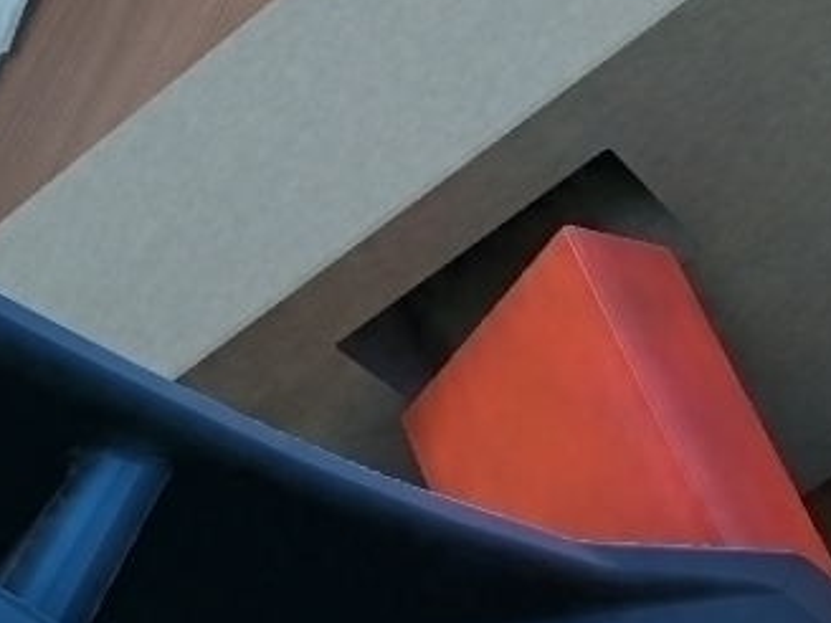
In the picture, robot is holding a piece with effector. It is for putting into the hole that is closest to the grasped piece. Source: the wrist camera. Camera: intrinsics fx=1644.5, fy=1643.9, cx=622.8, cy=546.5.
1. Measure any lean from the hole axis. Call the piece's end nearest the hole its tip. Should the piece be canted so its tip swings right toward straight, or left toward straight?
Right

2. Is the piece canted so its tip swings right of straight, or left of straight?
Left

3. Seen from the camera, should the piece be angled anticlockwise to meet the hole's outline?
No

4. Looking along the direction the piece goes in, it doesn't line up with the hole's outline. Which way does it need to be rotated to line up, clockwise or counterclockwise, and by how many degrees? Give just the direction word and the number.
clockwise 20.6

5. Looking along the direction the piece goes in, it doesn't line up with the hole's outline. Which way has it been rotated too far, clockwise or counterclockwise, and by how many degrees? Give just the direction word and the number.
counterclockwise 20.6

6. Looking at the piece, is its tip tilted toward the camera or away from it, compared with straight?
toward

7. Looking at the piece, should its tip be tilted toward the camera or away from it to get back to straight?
away

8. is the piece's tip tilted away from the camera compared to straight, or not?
no
